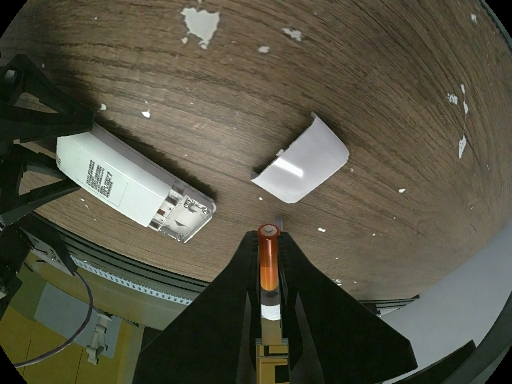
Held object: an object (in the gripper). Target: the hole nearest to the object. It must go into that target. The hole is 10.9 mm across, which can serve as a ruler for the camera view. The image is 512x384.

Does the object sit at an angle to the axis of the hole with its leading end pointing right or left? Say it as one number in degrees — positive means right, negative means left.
-6
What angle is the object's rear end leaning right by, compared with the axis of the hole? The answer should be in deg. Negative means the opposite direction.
+6
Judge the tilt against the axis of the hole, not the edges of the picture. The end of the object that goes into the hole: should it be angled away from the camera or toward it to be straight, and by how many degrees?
Away from the camera, 10°
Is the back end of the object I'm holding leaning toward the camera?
No.
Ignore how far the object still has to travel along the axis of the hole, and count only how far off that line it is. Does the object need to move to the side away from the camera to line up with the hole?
No
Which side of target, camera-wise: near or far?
Far.
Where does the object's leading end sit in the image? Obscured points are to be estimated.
(269, 284)
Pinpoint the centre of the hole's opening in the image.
(270, 288)
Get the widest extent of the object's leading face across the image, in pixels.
17 px
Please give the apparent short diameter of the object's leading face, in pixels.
14 px
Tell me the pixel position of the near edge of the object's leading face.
(271, 291)
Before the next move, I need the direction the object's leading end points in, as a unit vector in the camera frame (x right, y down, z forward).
[0.05, 0.86, 0.51]
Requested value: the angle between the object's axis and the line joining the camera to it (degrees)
33°
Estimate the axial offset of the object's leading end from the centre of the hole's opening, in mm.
3.5 mm
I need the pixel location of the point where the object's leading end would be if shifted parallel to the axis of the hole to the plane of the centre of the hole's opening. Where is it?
(269, 286)
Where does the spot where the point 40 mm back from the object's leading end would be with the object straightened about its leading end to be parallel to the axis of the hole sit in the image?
(262, 248)
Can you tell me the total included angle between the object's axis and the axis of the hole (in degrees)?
11°
